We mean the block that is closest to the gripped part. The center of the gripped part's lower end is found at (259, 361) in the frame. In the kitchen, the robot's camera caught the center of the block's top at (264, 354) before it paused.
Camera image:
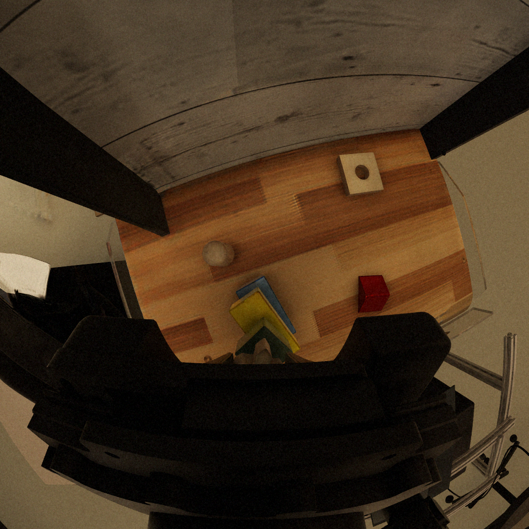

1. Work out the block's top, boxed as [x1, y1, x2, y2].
[234, 325, 294, 381]
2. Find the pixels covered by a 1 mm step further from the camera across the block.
1.3
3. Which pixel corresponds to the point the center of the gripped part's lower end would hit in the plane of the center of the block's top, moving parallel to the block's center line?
(259, 358)
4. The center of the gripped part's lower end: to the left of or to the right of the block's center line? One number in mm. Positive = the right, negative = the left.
-3.8
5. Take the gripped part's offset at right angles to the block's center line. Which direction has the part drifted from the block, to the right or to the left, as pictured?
It has drifted to the left.
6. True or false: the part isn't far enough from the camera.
False
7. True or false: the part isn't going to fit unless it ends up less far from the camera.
True
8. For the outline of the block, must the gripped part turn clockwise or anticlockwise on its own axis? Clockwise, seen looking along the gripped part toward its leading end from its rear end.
Anticlockwise
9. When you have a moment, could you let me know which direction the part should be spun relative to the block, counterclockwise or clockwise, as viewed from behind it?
Counterclockwise
